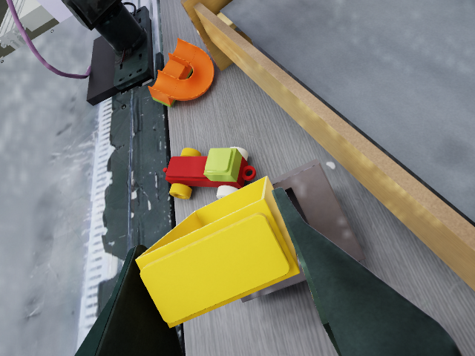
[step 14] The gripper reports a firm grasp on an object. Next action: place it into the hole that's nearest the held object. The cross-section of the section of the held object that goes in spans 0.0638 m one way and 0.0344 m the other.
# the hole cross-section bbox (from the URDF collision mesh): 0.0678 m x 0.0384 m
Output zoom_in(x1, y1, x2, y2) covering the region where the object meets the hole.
zoom_in(120, 50, 410, 340)
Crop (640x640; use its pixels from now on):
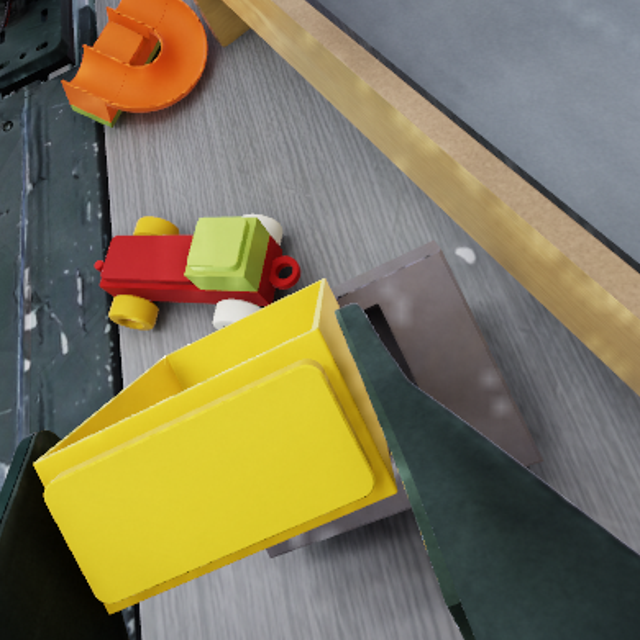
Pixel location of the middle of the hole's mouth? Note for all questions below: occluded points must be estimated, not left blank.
(315, 388)
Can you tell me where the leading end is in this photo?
(264, 362)
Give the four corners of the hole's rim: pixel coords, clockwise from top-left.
(211, 378), (377, 303), (425, 398), (258, 466)
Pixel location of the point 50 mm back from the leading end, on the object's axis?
(243, 405)
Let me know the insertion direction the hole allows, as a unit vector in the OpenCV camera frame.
[0.17, -0.20, 0.97]
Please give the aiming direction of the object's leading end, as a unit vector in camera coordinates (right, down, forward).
[0.12, -0.10, 0.99]
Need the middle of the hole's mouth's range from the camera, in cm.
22.6 cm
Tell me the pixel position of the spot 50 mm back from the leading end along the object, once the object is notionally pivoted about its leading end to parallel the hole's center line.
(233, 423)
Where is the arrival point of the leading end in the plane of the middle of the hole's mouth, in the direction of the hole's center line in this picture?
(269, 352)
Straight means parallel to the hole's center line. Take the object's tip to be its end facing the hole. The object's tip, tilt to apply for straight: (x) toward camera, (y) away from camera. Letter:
x
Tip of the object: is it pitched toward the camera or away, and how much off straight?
Away, 7°
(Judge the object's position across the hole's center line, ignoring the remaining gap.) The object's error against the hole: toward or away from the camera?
Toward
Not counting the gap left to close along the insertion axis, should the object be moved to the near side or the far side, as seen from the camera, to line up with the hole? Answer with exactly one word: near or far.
far
